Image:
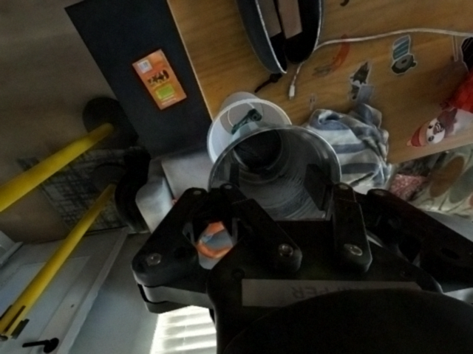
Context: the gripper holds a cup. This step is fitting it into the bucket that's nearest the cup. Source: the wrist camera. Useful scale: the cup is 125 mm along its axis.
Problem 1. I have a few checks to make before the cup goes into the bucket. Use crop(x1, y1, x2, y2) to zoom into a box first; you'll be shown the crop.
crop(140, 80, 350, 290)
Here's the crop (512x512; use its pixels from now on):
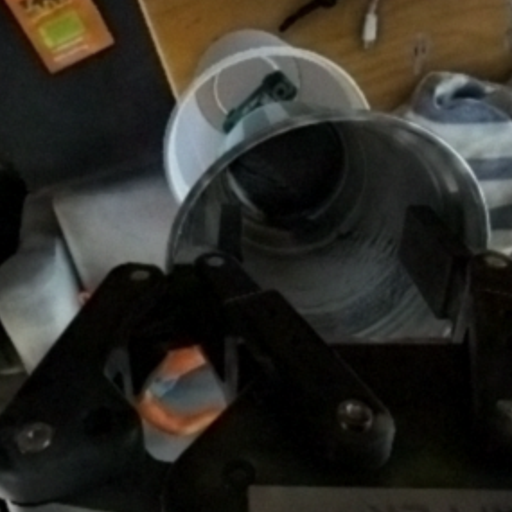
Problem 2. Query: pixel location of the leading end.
(282, 161)
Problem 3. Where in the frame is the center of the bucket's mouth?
(270, 159)
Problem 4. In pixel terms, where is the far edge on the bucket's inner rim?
(297, 237)
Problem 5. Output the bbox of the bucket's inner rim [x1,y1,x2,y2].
[169, 55, 369, 242]
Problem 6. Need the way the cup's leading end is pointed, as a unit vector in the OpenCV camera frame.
[-0.01, -0.42, 0.91]
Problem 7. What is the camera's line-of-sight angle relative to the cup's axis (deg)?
17
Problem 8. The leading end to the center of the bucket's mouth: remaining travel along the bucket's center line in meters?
0.0046 m
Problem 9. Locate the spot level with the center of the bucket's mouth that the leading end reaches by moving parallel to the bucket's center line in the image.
(281, 158)
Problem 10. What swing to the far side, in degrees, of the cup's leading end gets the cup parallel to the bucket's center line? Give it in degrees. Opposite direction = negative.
-9
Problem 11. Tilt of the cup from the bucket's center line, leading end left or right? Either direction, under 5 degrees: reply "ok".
ok
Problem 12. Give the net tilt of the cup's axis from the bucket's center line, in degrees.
9
